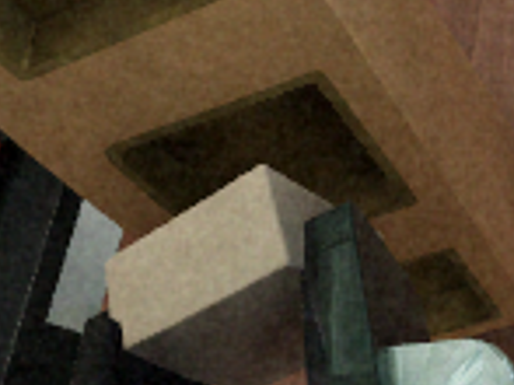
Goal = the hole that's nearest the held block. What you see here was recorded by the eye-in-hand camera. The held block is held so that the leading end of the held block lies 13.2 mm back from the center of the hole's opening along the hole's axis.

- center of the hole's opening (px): (264, 180)
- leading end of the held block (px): (244, 249)
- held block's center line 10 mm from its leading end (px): (257, 311)
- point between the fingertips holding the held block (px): (251, 307)
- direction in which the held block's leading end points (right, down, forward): [-0.16, -0.64, 0.75]
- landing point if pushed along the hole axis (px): (247, 174)
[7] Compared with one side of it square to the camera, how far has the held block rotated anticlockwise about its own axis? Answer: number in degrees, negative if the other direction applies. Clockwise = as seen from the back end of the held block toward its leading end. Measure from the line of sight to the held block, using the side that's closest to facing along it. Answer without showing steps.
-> 34
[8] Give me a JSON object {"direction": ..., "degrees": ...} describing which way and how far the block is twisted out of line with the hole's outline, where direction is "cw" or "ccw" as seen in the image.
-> {"direction": "ccw", "degrees": 9}
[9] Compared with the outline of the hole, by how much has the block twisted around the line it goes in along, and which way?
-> Anticlockwise, 9°.
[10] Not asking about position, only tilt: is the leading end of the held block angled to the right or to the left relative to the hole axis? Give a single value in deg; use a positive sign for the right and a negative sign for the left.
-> -11
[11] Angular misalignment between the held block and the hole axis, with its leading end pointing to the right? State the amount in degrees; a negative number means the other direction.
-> -11
